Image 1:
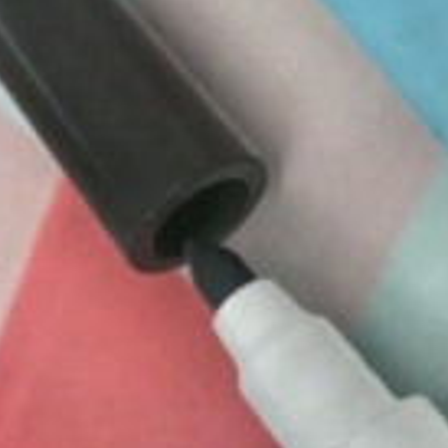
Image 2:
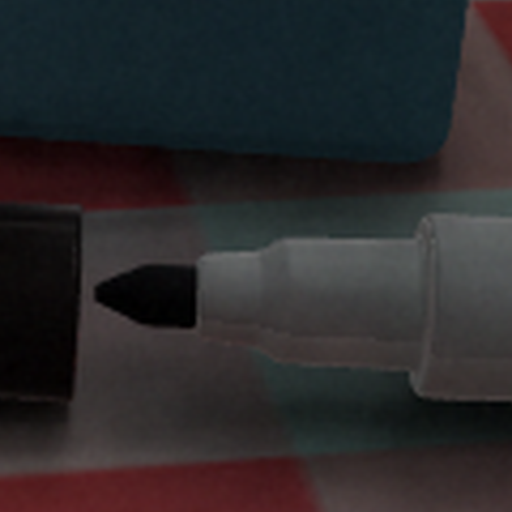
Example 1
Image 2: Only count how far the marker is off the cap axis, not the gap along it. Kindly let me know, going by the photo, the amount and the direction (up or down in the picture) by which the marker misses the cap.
Up, 0.9 mm
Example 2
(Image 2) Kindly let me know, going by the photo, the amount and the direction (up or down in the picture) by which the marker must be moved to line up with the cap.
Down, 0.9 mm
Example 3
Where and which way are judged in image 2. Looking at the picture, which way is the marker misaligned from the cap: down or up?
Up
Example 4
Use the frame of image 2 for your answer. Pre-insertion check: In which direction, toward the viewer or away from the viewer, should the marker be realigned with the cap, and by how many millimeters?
Away from the viewer, 2.0 mm
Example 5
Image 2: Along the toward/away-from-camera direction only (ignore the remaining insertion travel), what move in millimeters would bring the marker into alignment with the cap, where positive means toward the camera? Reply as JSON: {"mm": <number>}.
{"mm": -2.0}
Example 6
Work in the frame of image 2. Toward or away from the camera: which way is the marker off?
Toward the camera
